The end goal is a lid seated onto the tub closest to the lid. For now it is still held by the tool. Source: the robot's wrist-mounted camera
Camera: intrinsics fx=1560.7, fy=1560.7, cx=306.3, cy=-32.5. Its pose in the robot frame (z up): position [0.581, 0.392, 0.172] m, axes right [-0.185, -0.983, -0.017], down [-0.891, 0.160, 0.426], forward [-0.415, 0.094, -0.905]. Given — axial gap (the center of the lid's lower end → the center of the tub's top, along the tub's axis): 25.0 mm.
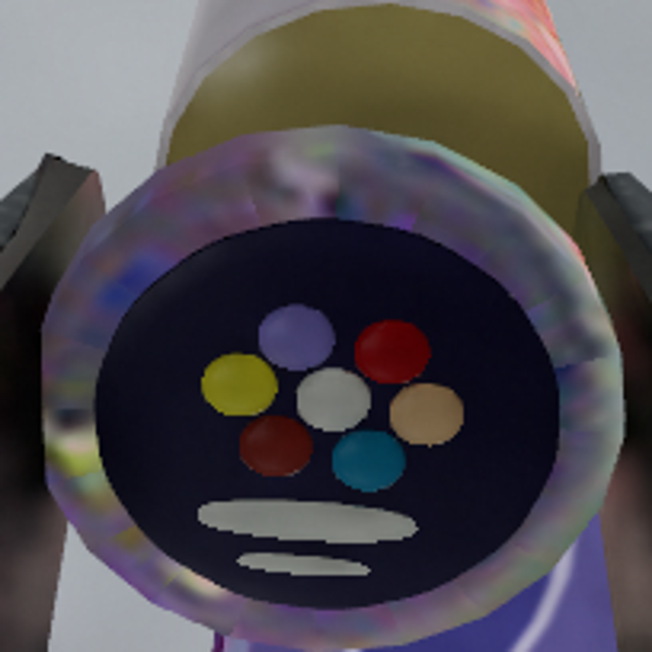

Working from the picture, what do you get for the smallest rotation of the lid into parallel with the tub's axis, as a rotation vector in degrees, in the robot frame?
[-1, -4, 0]
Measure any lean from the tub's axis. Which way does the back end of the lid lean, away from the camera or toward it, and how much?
Toward the camera, 4 degrees.
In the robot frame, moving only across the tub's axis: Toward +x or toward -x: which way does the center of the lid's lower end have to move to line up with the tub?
+x
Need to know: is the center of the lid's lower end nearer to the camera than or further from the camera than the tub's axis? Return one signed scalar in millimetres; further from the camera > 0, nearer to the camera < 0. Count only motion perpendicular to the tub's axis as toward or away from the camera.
1.8
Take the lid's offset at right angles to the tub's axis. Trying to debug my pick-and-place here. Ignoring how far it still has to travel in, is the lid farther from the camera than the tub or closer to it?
Farther
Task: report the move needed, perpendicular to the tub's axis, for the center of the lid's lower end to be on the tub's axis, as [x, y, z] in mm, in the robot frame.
[1.0, -5.0, 0.0]
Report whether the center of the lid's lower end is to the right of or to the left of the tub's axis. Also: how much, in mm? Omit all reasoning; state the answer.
left, 4.8 mm
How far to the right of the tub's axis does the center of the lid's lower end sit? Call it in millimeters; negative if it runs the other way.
-4.8
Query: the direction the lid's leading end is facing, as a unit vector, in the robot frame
[-0.07, 0.01, -1.00]
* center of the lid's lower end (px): (327, 383)
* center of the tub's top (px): (377, 196)
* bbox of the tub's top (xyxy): [233, 70, 521, 313]
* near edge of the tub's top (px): (376, 69)
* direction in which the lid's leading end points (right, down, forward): [0.02, -0.36, 0.93]
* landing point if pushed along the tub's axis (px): (328, 213)
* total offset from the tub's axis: 5.1 mm
